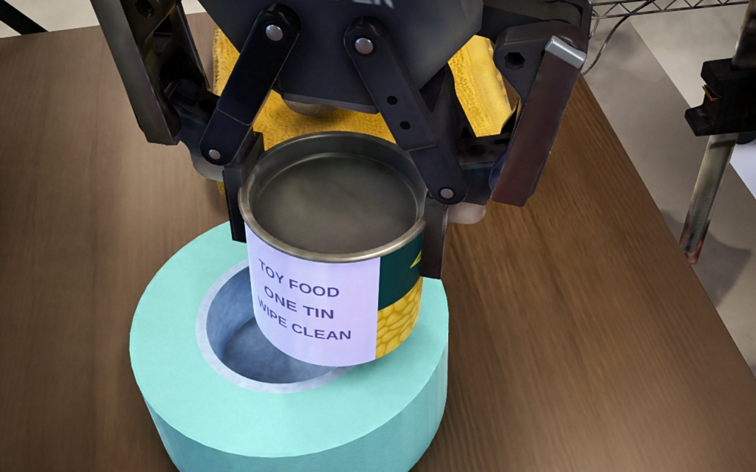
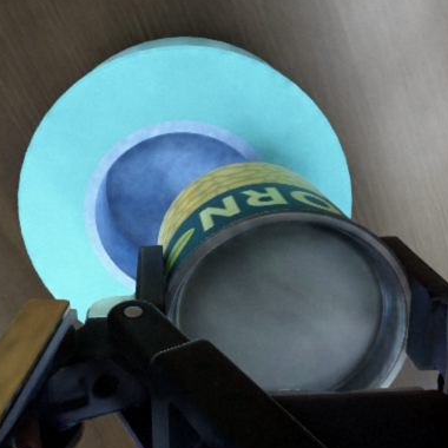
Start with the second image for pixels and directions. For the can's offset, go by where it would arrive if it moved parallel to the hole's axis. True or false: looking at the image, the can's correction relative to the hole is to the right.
False

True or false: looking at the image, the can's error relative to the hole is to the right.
True

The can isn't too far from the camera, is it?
Yes, it is.

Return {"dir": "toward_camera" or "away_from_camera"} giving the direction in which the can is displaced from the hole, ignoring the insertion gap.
{"dir": "away_from_camera"}

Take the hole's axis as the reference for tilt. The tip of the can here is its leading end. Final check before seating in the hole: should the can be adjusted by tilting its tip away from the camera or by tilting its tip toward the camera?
It should be adjusted by tilting its tip 2° toward the camera.

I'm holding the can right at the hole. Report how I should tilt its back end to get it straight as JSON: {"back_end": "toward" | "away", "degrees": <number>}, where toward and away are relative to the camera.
{"back_end": "away", "degrees": 2}

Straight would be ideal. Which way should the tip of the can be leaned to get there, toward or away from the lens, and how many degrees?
Toward the lens, 2°

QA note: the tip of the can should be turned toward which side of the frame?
Right
